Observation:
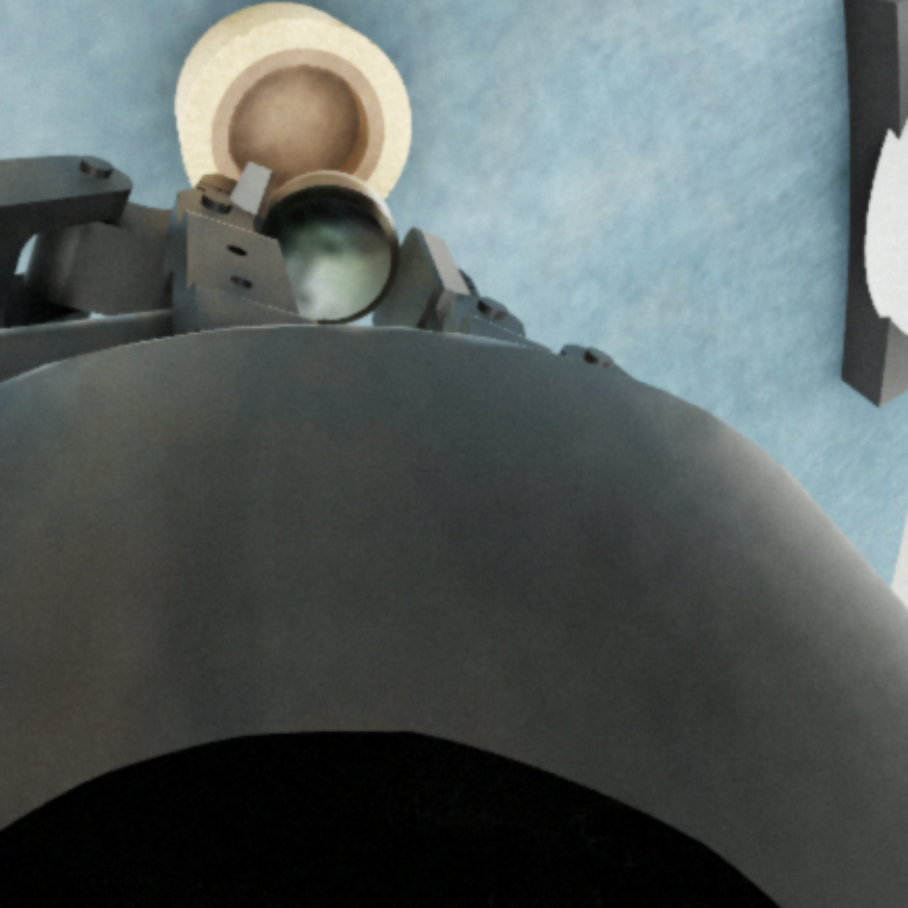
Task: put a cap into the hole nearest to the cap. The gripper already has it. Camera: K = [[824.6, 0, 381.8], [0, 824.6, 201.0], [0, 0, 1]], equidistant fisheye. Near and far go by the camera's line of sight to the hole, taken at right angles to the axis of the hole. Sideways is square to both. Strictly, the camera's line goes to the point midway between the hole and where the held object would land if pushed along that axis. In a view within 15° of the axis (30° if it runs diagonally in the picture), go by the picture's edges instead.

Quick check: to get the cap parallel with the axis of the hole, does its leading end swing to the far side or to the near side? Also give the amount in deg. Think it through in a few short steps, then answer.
Leading end at [325, 238]
10 mm back along its center line: [326, 254]
If it were straight, that would be at [336, 257]
The difference has a component of 7.4 px to the near side
At about 4.41 px/mm, that's 7.4 / 4.41 = 1.7 mm
Its rear end leans asin(1.7 / 10) = 10° that way, so its leading end points to the far side
Answer: near side, 10°
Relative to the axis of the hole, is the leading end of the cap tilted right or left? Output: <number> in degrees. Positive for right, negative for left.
+8
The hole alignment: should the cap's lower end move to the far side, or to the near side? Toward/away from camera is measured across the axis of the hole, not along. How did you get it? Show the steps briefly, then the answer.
Leading end at [325, 238], hole at [299, 135]
Gap along the axis ≈ 15.4 mm
Pushed straight in, it lands at [311, 213]
Its miss has a component of 72.2 px to the far side
Scale that way ≈ 4.12 px/mm
Offset = 72.2 / 4.12 = 17.5 mm
Answer: near side
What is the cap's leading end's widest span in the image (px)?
141 px
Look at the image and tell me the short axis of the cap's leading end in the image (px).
132 px
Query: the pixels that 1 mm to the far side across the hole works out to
4.3
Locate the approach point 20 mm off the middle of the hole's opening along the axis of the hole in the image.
[317, 162]
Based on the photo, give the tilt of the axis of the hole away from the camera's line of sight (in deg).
19°
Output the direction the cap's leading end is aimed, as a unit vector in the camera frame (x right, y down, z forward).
[-0.08, -0.27, 0.96]
